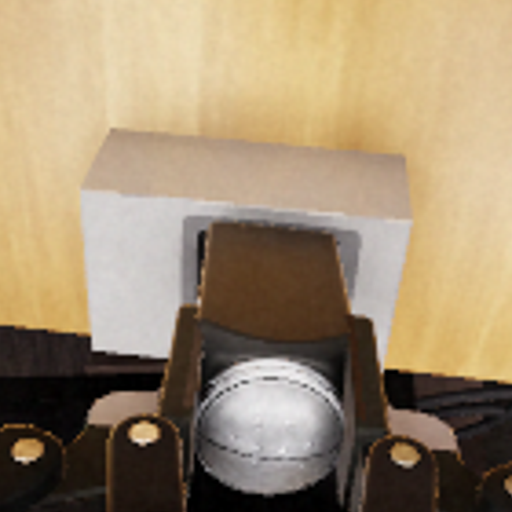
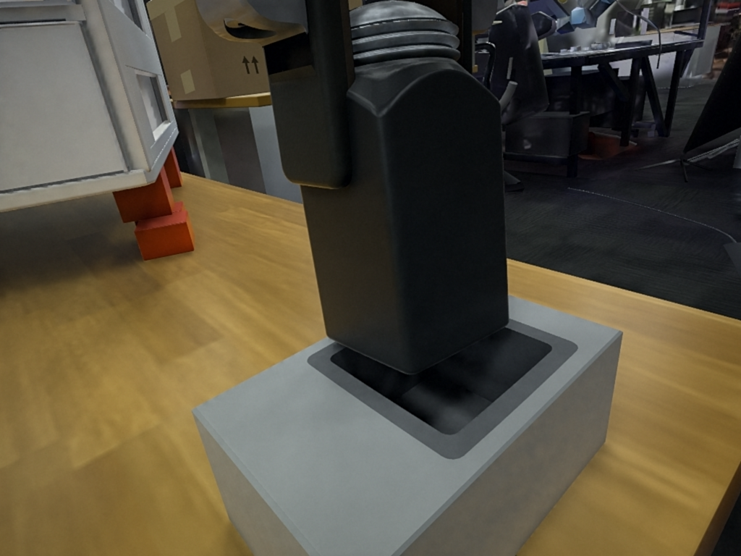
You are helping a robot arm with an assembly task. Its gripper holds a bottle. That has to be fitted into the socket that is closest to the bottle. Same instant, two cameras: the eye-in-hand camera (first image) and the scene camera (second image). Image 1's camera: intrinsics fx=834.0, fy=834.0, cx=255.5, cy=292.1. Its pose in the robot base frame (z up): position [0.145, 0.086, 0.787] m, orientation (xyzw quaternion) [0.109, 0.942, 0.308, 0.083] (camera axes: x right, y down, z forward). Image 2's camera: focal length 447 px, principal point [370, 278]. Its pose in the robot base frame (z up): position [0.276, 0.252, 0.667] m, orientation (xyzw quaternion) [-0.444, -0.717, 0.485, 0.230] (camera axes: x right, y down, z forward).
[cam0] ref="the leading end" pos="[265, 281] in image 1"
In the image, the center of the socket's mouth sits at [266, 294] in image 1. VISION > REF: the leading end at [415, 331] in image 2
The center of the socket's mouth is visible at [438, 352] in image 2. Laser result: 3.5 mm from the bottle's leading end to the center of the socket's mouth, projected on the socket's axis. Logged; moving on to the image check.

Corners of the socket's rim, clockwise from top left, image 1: [197, 228], [345, 242], [328, 354], [195, 341]
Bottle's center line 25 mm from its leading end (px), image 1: [266, 330]
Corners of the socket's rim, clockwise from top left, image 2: [325, 358], [431, 298], [557, 346], [450, 439]
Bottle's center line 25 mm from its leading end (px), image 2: [404, 231]
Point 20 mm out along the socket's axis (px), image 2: [435, 277]
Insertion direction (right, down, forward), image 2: [0.10, 0.90, 0.42]
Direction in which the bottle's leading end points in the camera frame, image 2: [0.13, 0.95, 0.27]
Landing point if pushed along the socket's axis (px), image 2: [416, 343]
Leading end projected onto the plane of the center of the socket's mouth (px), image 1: [266, 273]

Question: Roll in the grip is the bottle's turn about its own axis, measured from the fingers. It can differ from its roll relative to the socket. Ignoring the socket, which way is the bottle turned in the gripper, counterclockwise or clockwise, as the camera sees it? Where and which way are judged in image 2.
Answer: It's turned clockwise in the gripper.

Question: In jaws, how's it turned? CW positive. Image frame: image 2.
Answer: +2°

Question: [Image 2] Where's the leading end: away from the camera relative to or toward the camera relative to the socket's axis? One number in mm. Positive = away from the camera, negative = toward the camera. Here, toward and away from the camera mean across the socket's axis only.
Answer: +4.5

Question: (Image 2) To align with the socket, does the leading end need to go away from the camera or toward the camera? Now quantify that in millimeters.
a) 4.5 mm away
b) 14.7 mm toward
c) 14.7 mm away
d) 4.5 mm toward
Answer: d

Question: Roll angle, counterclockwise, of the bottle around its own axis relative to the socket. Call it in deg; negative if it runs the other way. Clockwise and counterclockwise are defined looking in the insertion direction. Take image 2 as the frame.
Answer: -3

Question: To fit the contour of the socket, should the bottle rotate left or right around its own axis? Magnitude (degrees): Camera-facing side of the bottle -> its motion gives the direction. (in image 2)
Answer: 3 deg right

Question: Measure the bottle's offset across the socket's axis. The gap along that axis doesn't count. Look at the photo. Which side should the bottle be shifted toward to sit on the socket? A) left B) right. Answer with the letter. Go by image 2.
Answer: B

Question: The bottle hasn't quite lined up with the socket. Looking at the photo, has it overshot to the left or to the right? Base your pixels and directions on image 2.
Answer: It has overshot to the left.

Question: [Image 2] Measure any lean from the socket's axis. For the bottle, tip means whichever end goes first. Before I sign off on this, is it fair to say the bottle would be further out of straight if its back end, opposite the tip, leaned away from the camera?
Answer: Yes

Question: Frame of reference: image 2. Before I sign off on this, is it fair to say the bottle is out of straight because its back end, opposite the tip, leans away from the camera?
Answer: Yes
